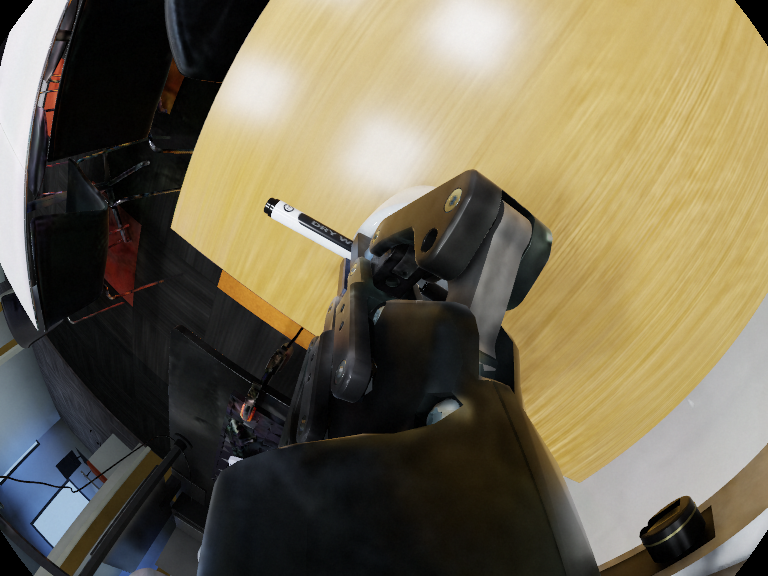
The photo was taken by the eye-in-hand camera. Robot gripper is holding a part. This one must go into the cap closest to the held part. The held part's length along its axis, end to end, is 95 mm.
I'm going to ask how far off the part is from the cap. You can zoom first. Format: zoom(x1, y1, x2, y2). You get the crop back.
zoom(370, 240, 470, 340)
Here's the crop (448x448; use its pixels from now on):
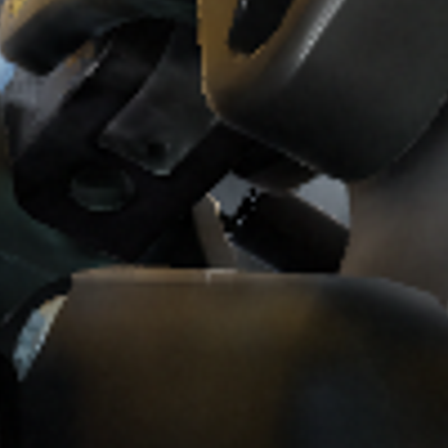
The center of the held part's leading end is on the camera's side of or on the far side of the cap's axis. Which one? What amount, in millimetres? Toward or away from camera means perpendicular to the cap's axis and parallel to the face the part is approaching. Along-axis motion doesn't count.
Unclear from this view: somewhere between 11.0 mm to the camera's side and 6.0 mm to the far side. A closer look or another angle would help.
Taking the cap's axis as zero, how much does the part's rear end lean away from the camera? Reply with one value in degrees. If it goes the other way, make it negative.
-7.9
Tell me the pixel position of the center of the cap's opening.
(244, 206)
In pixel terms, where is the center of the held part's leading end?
(239, 232)
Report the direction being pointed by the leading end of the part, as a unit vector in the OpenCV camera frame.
[0.86, 0.48, 0.17]
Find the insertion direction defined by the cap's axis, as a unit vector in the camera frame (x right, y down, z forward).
[0.86, 0.52, 0.03]
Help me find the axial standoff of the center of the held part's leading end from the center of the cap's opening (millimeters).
0.0 mm
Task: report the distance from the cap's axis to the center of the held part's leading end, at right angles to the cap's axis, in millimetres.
8.7 mm
